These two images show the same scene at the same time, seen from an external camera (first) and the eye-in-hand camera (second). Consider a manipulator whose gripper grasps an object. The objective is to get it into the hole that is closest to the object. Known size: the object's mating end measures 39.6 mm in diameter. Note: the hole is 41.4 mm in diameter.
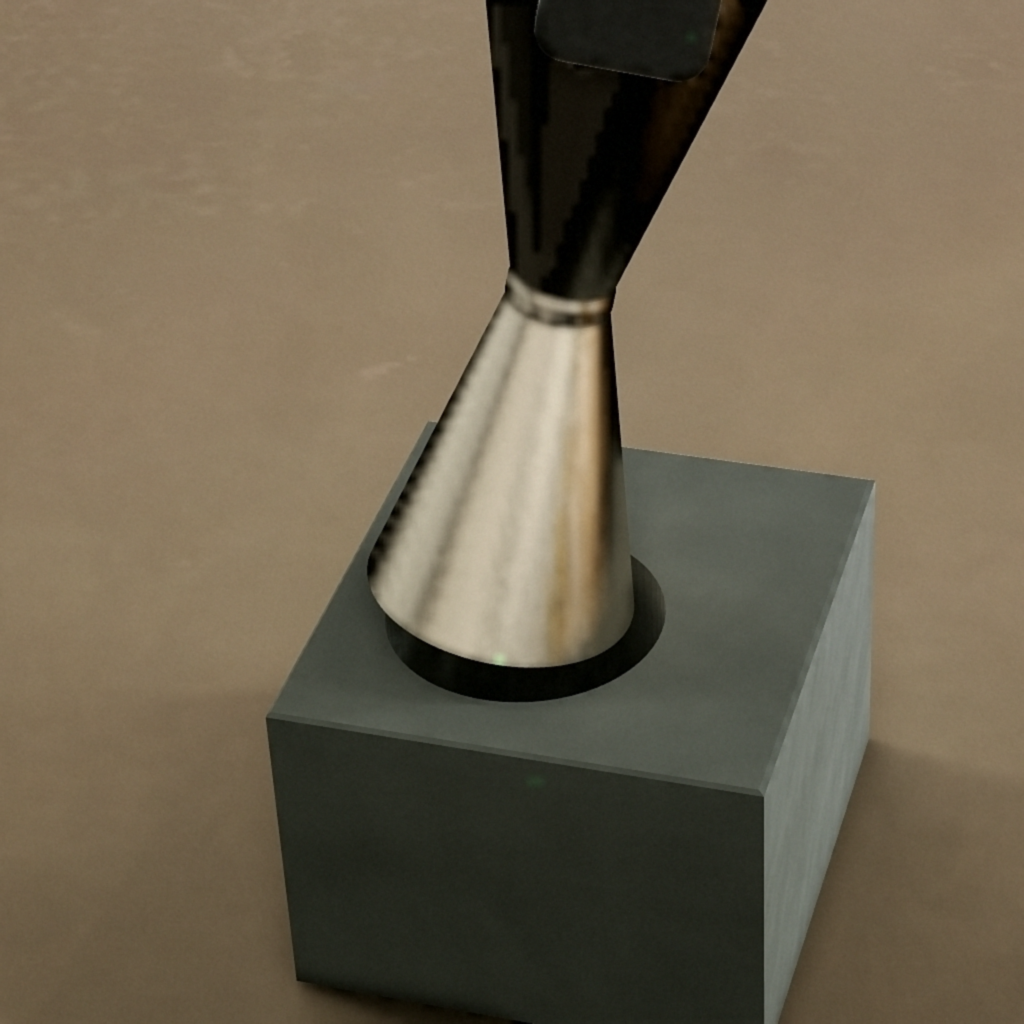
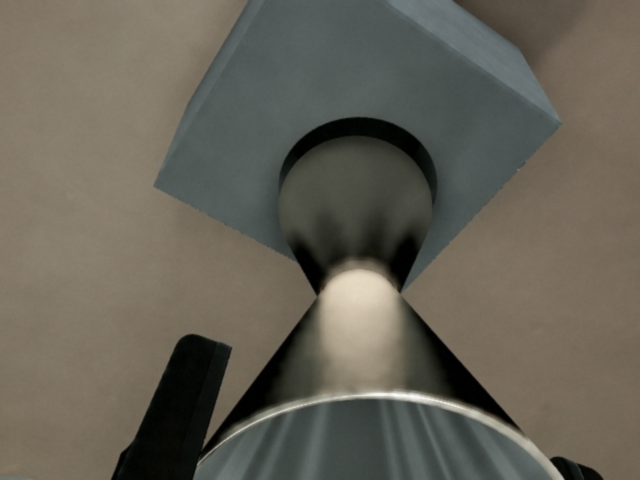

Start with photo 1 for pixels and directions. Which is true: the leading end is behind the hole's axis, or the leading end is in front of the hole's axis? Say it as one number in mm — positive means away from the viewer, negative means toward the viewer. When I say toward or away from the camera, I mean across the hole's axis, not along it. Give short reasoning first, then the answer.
Photo 1: leading end at (500, 589), hole at (525, 612)
Photo 2: leading end at (354, 210), hole at (357, 189)
Let g be the gap along the axis, d the offset away from photo 1's camera, and s the offset to the right in photo 1
s ≈ -3.4 mm
In photo 1 it looks 3.6 mm out along the axis: 0.79 g + 0.62 d = 3.6
In photo 2 it looks -0.9 mm across the axis (right is positive): -0.95 d + 0.31 s = -0.9
Solving: g = 4.7 mm, d = -0.2 mm
Answer: -0.2

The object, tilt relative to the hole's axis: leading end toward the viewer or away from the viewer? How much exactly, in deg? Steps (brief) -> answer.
If it were straight, the object would be seen about 52° from end-on
It's seen about 57° from end-on
Its rear end leans 57 - 52 = 5° away from the viewer, so its leading end points toward the viewer
Answer: Toward, 5°

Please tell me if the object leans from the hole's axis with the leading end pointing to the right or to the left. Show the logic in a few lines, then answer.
Leading end at (500, 589)
50 mm back along its center line: (559, 292)
If it were straight, that would be at (482, 301)
The difference has a component of 77.6 px to the right
At about 7.25 px/mm, that's 77.6 / 7.25 = 10.7 mm
Its rear end leans asin(10.7 / 50) = 12° that way, so its leading end points to the left
Answer: Left
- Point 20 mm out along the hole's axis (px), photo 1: (519, 503)
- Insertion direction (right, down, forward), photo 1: [0.05, 0.81, 0.59]
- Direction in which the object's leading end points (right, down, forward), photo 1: [-0.17, 0.84, 0.52]
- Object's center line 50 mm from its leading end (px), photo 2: (358, 298)
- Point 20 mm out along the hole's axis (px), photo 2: (359, 233)
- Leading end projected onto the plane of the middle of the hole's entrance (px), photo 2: (354, 200)
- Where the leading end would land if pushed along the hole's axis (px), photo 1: (501, 614)

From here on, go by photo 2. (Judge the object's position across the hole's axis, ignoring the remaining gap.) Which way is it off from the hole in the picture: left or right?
Left

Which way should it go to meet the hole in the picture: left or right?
Right
